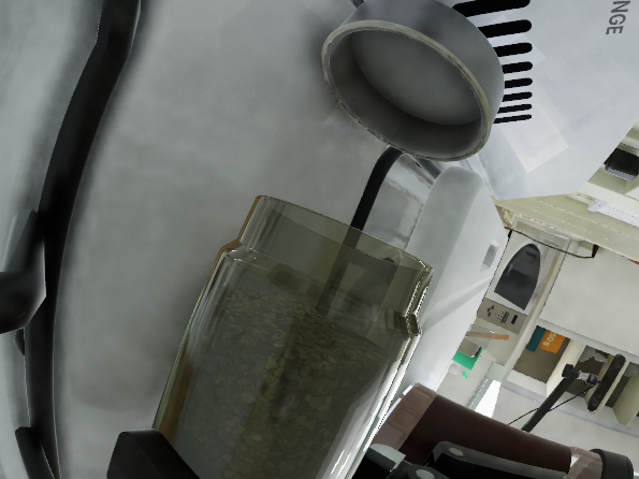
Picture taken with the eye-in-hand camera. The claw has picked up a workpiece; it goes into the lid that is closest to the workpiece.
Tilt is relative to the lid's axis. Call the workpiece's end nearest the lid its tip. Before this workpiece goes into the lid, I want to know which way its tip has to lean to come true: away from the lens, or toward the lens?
Away from the lens

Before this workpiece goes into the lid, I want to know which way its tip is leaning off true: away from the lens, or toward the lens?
Toward the lens

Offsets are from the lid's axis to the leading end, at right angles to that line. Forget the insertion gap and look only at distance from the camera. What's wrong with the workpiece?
Too far from the camera.

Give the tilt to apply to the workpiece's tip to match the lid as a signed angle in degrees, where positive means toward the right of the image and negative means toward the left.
+9°

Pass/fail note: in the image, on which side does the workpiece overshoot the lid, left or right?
Right
